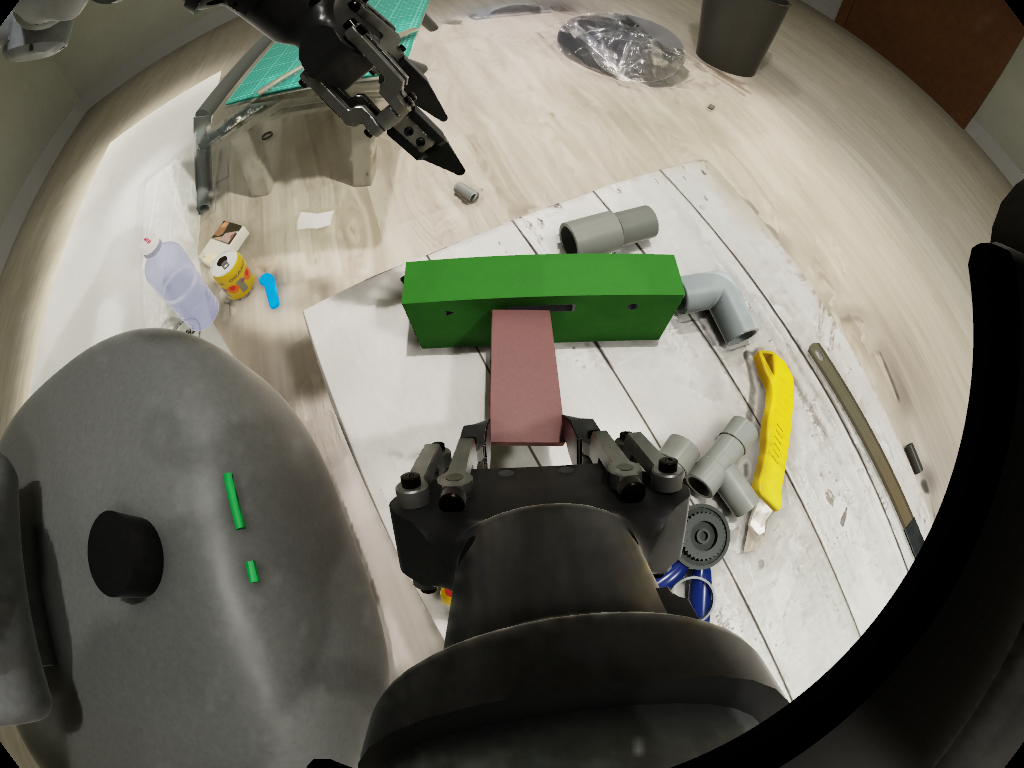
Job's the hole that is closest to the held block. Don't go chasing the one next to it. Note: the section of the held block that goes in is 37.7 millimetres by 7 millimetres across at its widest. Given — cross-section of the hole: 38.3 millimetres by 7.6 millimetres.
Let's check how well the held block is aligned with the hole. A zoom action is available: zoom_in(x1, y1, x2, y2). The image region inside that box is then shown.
zoom_in(420, 270, 630, 480)
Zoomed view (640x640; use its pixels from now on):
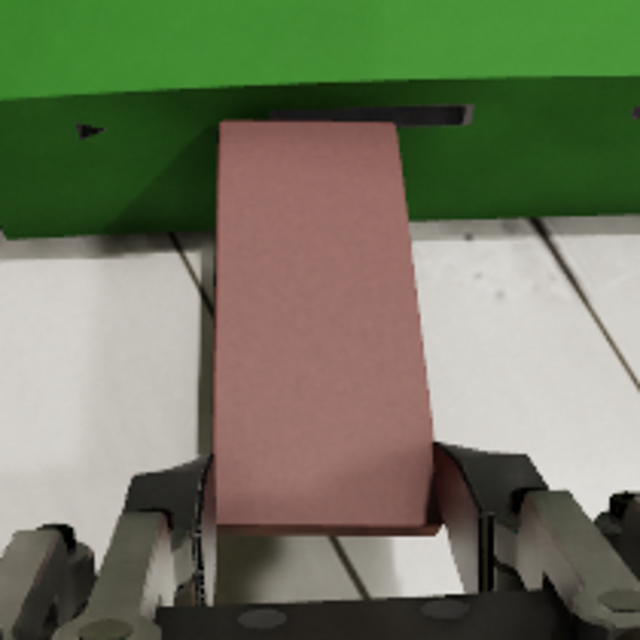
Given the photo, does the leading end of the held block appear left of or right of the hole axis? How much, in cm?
1.35 cm left
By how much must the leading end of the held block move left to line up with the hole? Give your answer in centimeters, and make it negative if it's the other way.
-1.35
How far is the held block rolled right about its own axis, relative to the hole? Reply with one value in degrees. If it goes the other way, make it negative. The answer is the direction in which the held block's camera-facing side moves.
+6
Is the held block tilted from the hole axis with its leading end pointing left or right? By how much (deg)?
0 degrees
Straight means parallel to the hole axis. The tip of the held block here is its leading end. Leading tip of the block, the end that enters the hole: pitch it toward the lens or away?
Toward the lens
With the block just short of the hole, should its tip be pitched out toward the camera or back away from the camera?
Out toward the camera
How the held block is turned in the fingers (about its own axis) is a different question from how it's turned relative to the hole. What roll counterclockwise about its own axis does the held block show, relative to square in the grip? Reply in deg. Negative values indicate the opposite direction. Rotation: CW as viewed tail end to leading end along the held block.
-6
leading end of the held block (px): (306, 128)
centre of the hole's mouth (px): (371, 117)
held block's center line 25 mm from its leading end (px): (312, 236)
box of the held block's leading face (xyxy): [217, 118, 396, 139]
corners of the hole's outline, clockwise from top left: (277, 111), (466, 105), (462, 124), (278, 131)
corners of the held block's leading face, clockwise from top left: (218, 118), (396, 121), (391, 139), (217, 137)
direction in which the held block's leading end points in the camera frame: [-0.03, -0.91, 0.40]
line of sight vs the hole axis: 58 degrees
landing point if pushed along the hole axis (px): (306, 121)
